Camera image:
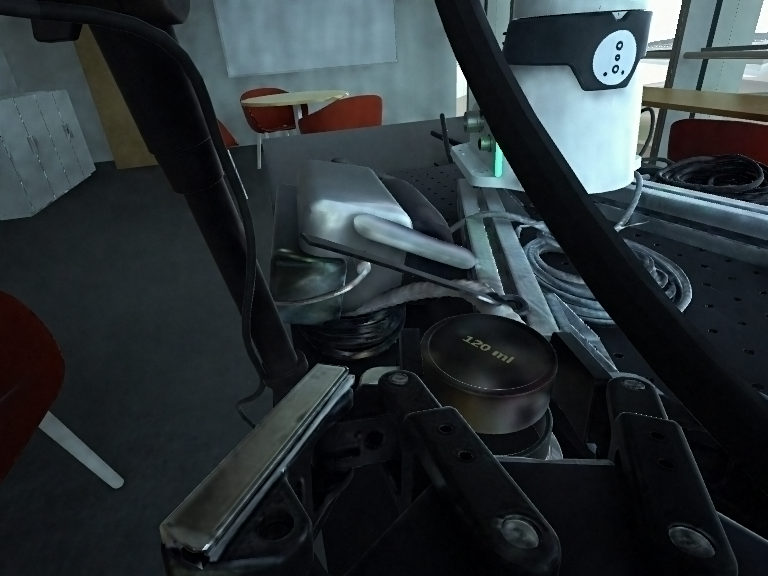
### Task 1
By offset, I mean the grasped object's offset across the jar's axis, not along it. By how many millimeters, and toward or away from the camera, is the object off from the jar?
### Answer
2.8 mm toward the camera.
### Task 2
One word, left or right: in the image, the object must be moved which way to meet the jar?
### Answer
right
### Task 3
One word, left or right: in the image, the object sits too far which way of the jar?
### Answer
left
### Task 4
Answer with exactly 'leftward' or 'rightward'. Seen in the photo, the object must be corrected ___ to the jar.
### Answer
rightward
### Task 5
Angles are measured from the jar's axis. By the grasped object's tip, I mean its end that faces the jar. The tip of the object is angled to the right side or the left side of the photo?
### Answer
It is angled to the left side.
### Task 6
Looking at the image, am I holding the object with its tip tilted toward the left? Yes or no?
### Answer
Yes
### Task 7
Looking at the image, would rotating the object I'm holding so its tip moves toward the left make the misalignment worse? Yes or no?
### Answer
Yes
